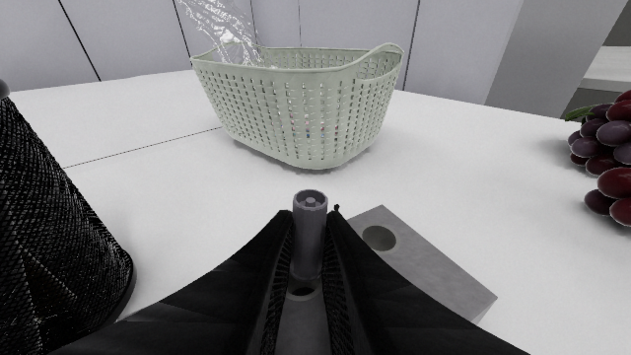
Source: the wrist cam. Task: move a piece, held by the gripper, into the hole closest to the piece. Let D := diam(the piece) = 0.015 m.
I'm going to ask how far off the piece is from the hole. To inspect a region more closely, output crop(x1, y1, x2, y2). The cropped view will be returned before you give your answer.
crop(230, 150, 400, 320)
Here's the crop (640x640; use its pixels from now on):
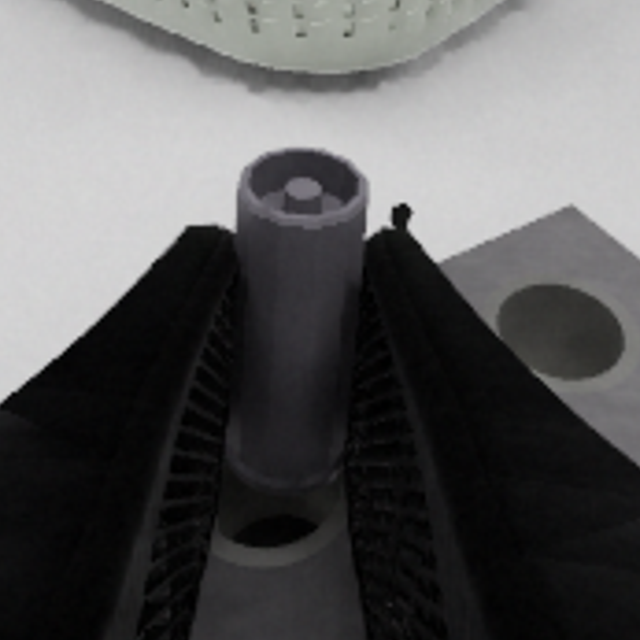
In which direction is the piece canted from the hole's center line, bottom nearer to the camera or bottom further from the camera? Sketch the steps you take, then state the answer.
Bottom at (286, 439)
30 mm back along its center line: (300, 234)
If it were straight, that would be at (272, 246)
The difference has a component of 9.9 px further from the camera
At about 7.05 px/mm, that's 9.9 / 7.05 = 1.4 mm
Its back end leans asin(1.4 / 30) = 3° that way, so its bottom points nearer to the camera
Answer: nearer
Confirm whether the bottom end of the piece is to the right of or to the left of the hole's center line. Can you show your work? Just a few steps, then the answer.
Bottom at (286, 439), hole at (269, 476)
Gap along the axis ≈ 2.2 mm
Pushed straight in, it lands at (287, 450)
Its miss has a component of 20.6 px to the right
Scale that way ≈ 8.71 px/mm
Offset = 20.6 / 8.71 = 2.4 mm
Answer: right
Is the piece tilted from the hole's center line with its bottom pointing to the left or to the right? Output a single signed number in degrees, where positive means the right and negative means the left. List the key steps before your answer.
Bottom at (286, 439)
30 mm back along its center line: (300, 234)
If it were straight, that would be at (272, 246)
The difference has a component of 29.4 px to the right
At about 10.32 px/mm, that's 29.4 / 10.32 = 2.8 mm
Its back end leans asin(2.8 / 30) = 5° that way, so its bottom points to the left
Answer: -5
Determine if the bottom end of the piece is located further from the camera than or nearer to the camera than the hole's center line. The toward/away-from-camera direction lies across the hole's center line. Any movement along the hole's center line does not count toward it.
further
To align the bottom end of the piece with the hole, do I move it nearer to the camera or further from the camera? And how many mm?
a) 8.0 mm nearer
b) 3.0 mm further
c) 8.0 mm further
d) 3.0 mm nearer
d
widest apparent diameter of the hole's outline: 148 px
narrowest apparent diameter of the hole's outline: 132 px
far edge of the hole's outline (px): (264, 414)
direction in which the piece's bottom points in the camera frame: [-0.06, 0.86, 0.50]
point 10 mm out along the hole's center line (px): (263, 420)
